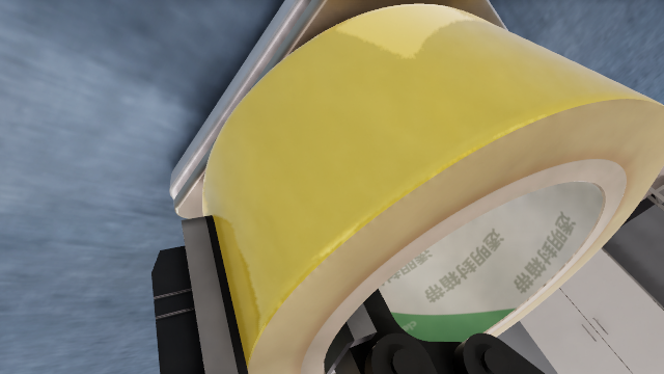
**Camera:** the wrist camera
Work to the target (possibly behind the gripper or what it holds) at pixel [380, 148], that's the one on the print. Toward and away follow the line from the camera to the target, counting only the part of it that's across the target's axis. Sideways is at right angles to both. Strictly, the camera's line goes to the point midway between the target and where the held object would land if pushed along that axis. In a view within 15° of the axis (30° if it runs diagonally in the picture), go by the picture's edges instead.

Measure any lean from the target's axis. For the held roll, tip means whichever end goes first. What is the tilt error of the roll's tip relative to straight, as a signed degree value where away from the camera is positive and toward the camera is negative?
+3°
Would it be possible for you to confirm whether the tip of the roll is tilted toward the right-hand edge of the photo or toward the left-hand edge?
It is tilted toward the left-hand edge.
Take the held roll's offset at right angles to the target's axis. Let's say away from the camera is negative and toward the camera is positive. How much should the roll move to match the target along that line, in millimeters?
+1 mm
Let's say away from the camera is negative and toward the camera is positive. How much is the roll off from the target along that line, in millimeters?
-1 mm
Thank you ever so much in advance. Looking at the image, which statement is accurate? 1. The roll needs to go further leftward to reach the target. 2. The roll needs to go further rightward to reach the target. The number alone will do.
2
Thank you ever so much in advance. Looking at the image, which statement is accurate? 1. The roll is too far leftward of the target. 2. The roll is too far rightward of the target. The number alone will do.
1
